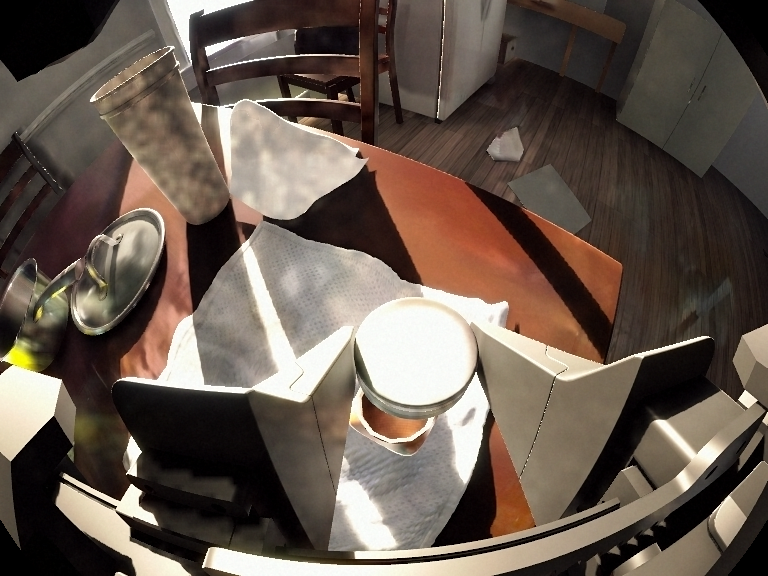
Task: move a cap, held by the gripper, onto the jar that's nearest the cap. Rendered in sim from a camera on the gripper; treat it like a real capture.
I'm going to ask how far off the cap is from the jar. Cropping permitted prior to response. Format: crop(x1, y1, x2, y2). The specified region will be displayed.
crop(320, 260, 520, 460)
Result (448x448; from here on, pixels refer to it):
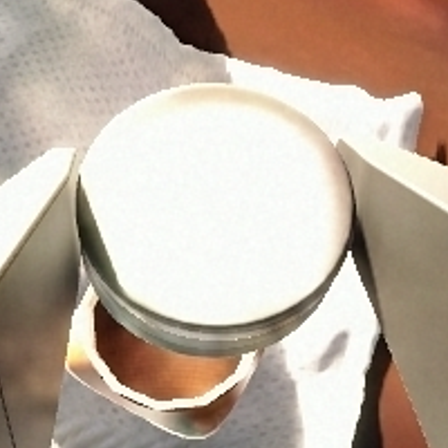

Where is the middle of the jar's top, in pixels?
(172, 318)

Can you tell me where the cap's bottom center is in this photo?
(211, 232)

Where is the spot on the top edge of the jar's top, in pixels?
(171, 229)

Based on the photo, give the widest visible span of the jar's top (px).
184 px

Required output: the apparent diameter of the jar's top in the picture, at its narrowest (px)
177 px

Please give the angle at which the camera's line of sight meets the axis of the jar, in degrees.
6.4°

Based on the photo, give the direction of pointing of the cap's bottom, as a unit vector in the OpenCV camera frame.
[0.01, 0.63, 0.78]

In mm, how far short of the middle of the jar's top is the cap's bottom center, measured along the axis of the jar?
Hard to tell from nearly end-on: about 21 to 36 mm. A side view would help.

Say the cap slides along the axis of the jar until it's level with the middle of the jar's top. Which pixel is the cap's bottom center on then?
(204, 263)

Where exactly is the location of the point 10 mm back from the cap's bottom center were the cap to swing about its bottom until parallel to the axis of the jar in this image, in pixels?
(215, 216)

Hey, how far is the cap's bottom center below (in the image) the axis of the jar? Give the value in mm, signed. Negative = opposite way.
-10.9

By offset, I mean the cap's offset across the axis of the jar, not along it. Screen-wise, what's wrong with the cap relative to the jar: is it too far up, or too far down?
It's too far up on the screen.

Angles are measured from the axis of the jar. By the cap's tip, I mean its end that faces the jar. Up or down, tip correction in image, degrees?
Up 11.3°

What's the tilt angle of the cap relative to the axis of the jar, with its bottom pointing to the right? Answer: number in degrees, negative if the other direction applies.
-1.7

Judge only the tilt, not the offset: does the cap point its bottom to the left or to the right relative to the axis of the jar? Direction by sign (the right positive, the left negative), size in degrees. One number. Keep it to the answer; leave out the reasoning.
-1.7

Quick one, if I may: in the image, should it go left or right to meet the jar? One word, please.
left
